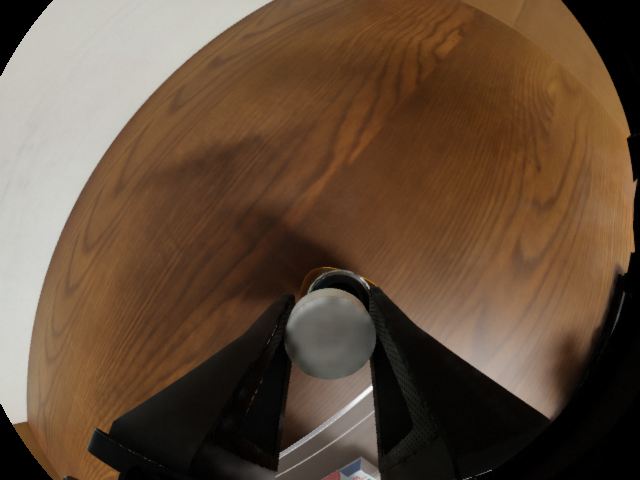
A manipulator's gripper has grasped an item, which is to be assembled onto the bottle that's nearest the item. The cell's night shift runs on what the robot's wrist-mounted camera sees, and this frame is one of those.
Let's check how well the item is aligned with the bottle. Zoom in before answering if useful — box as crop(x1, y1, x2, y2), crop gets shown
crop(250, 250, 420, 420)
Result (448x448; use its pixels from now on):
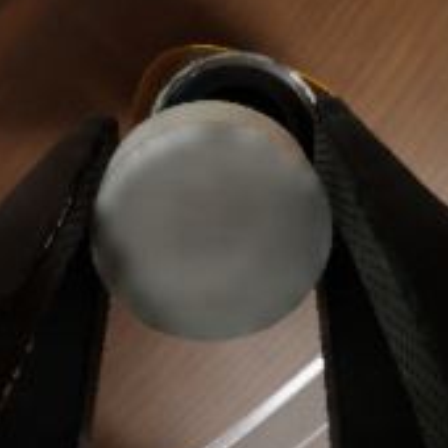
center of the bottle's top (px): [233, 146]
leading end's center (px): [208, 206]
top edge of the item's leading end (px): [209, 100]
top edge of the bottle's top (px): [233, 61]
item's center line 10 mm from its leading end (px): [211, 230]
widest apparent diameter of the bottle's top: 168 px
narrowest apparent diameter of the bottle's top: 163 px
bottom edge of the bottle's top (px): [233, 228]
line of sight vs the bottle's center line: 4°

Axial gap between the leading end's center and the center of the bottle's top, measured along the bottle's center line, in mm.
Hard to tell when looking along the axis: probably 1 to 12 mm. A look from the side would settle it.
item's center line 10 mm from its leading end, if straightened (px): [203, 218]
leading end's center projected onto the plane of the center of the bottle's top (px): [210, 201]

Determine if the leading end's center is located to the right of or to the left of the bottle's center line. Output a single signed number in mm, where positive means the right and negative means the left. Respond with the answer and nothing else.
-3

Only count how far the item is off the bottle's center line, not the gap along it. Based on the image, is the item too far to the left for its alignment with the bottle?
Yes

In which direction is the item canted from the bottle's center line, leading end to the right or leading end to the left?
left

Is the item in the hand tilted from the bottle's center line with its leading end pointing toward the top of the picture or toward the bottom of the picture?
up

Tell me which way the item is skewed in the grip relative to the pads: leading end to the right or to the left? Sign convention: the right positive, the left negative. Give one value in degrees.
-1

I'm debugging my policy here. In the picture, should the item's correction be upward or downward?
Upward

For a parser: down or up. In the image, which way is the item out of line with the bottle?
down
